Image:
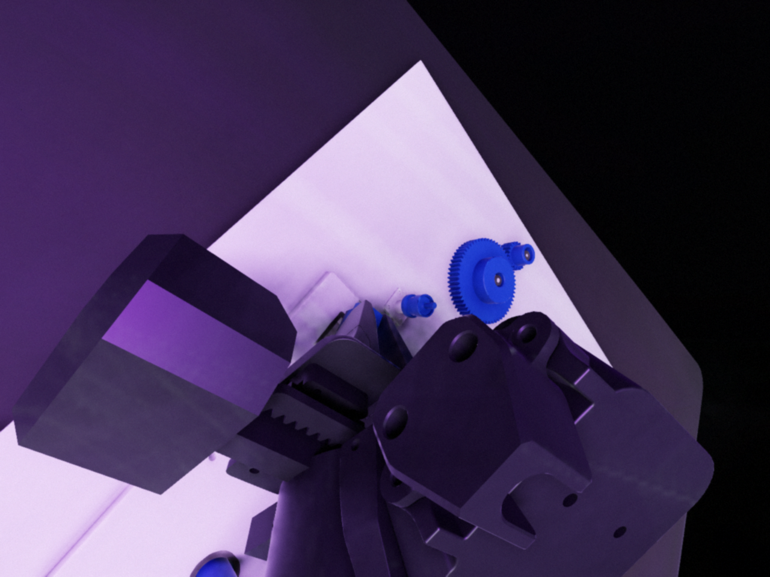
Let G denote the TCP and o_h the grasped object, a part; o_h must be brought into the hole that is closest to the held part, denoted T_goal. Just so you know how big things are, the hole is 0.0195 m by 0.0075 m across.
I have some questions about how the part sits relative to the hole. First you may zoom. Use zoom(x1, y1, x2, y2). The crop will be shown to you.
zoom(300, 270, 400, 370)
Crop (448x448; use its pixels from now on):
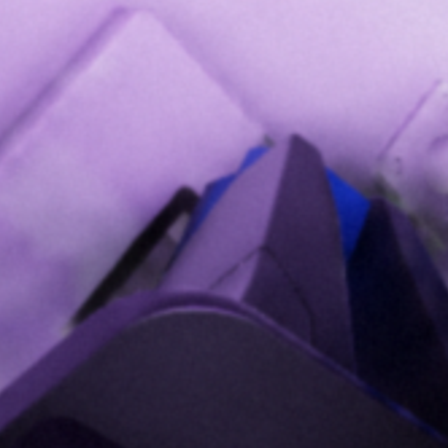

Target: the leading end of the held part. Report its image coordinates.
(198, 258)

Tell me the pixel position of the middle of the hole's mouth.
(157, 288)

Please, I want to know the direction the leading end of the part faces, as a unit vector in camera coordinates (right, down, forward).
[-0.63, 0.24, 0.74]

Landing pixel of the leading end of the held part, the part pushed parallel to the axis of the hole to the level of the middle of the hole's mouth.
(175, 258)

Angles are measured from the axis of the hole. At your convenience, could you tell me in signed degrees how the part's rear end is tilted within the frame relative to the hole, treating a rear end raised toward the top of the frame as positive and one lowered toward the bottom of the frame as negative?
+11°

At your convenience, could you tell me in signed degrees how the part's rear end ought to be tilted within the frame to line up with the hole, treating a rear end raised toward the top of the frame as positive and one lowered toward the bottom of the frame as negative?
-11°

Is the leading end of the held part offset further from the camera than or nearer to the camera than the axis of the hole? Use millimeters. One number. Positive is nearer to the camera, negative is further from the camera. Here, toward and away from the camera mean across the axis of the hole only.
-2.2

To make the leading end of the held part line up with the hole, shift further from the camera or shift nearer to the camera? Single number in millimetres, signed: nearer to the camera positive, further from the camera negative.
+2.2

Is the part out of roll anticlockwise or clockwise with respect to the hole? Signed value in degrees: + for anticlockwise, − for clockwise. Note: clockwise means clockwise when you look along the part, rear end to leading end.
+9

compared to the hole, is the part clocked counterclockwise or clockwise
counterclockwise

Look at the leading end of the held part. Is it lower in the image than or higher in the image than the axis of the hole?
Higher

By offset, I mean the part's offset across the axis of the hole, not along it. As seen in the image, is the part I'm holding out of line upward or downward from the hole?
upward
